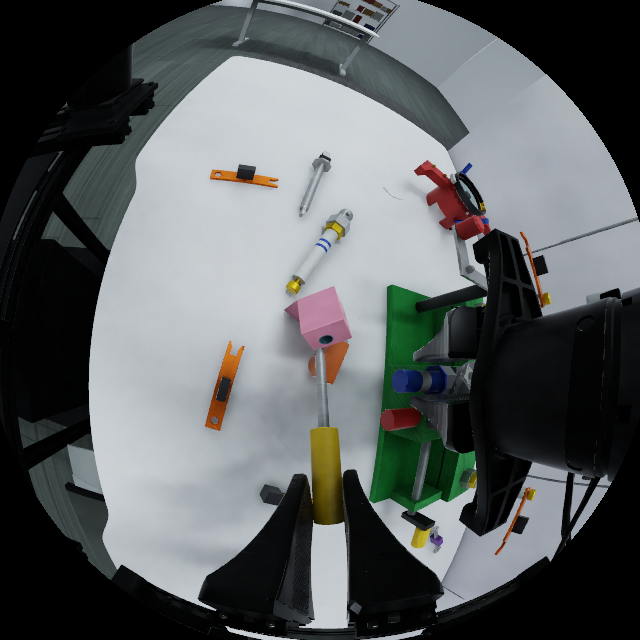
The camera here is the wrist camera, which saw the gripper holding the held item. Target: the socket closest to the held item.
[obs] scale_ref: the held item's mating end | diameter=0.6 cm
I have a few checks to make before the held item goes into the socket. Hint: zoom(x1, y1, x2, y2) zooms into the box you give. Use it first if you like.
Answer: zoom(250, 310, 350, 410)
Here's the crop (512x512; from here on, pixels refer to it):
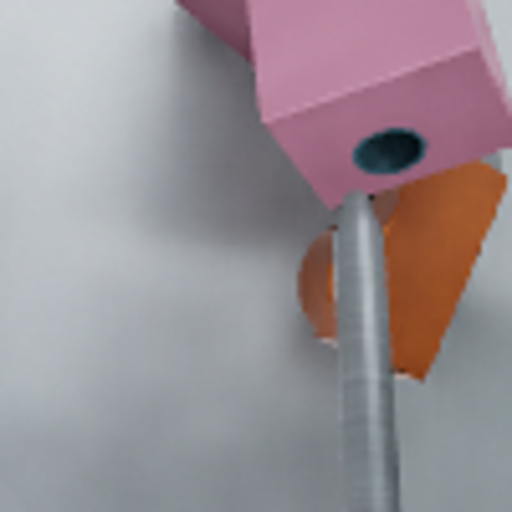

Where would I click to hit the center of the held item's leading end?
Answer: (355, 194)

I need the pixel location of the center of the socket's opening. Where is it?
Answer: (390, 152)

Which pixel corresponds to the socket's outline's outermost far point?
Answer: (393, 171)

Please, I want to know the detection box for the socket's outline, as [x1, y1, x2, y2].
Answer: [358, 132, 421, 171]

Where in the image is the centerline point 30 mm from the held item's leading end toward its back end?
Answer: (368, 426)

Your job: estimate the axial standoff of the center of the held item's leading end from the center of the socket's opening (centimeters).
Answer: 0.9 cm

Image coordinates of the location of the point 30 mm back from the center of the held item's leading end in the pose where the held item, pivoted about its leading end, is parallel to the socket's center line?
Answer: (394, 417)

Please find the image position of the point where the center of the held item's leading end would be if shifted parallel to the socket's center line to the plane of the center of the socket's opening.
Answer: (345, 135)

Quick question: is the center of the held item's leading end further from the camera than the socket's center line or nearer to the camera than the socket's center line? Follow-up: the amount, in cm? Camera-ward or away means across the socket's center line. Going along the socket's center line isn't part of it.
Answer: nearer, 0.5 cm

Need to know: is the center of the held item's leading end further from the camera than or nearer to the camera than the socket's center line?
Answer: nearer

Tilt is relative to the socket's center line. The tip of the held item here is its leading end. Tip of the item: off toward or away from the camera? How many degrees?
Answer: Toward, 3°

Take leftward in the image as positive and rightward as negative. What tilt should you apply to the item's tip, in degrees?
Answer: 6°

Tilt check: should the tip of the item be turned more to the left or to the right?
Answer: left

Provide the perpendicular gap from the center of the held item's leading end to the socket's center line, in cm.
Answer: 0.7 cm
